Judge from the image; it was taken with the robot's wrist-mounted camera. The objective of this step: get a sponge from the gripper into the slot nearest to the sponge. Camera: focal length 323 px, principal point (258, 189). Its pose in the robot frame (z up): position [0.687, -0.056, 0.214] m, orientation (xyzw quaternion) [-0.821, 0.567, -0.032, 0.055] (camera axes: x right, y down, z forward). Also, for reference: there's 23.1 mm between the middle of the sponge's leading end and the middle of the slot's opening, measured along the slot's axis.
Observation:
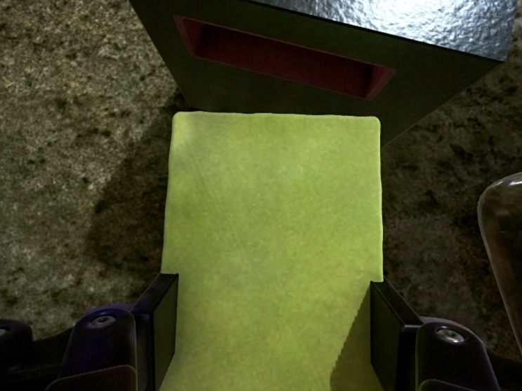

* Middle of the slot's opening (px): (281, 61)
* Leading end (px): (275, 122)
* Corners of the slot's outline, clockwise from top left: (180, 17), (388, 68), (365, 98), (195, 55)
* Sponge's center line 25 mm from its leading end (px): (273, 192)
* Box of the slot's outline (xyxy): [180, 17, 388, 98]
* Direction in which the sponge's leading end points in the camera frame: [0.04, -0.99, 0.15]
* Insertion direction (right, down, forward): [0.26, -0.96, 0.12]
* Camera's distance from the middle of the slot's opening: 12.8 cm
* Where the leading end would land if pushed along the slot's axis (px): (291, 63)
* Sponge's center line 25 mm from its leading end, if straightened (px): (256, 189)
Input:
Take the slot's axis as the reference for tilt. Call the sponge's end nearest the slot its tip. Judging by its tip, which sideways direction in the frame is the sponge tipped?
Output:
Left
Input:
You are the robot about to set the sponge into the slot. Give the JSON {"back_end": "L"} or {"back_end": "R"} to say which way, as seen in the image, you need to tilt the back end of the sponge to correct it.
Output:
{"back_end": "L"}
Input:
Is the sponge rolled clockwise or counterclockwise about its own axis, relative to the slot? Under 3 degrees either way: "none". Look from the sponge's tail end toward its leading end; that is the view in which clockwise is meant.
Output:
none
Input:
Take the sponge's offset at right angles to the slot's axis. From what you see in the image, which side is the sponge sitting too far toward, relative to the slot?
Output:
The right
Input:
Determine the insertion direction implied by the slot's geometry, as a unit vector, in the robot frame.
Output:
[1.00, 0.10, 0.00]
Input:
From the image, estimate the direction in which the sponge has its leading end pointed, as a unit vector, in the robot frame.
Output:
[0.95, 0.32, -0.02]
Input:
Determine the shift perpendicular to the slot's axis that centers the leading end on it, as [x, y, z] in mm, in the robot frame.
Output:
[-0.4, 3.8, 0.0]
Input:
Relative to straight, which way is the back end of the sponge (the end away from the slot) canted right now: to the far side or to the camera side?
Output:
Camera side
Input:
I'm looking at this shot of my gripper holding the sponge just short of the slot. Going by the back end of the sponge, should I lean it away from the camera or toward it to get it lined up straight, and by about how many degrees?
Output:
Away from the camera, 2°
